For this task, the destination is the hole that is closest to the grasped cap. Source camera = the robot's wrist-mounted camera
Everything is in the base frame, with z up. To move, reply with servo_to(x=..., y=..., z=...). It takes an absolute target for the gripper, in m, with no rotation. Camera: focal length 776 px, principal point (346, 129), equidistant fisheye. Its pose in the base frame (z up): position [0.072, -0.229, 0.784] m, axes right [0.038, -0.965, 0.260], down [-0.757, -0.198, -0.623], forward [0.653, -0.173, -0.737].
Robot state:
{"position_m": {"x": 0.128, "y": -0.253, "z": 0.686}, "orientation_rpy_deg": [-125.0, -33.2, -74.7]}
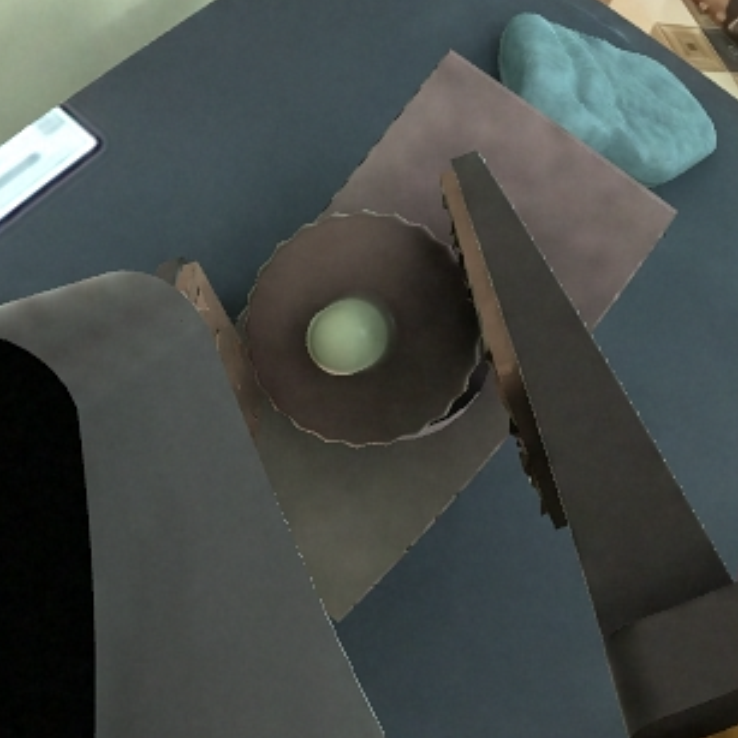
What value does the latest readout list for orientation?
[-125.0, -33.2, -74.7]
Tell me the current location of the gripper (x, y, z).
{"x": 0.128, "y": -0.253, "z": 0.686}
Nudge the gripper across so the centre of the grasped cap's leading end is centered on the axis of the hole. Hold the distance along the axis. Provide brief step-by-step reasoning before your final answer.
Now at {"x": 0.128, "y": -0.253, "z": 0.686}
Move by {"x": -0.003, "y": -0.001, "z": -0.001}
x: 0.128 - 0.003 = 0.125
y: -0.253 - 0.001 = -0.254
z: 0.686 - 0.001 = 0.685
Final answer: servo_to(x=0.125, y=-0.254, z=0.685)
